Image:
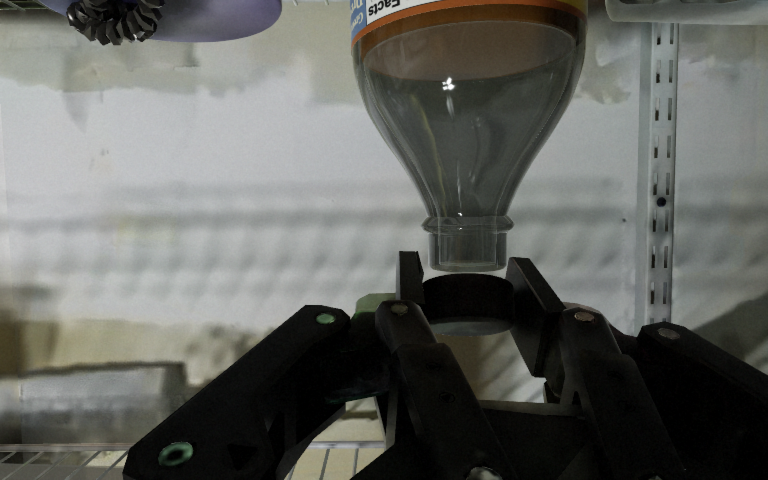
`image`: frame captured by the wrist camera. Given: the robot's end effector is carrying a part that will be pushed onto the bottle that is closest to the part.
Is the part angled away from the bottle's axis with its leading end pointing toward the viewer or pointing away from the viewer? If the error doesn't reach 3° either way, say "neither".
away

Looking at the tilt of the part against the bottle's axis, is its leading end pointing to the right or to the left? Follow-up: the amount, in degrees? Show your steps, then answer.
Leading end at (465, 288)
10 mm back along its center line: (466, 318)
If it were straight, that would be at (465, 318)
The difference has a component of 0.9 px to the right
At about 3.16 px/mm, that's 0.9 / 3.16 = 0.3 mm
Its rear end leans asin(0.3 / 10) = 2° that way, so its leading end points to the left
Answer: 2° left

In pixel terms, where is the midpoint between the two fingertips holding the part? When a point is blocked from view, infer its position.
(460, 280)

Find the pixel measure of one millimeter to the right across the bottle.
3.2

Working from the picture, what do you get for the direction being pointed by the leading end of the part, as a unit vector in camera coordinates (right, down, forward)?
[0.04, -0.92, 0.39]

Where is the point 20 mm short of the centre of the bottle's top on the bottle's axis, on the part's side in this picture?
(466, 330)

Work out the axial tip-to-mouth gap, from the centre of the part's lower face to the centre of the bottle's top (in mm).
7.0

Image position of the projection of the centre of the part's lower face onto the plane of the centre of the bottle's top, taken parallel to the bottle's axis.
(465, 266)
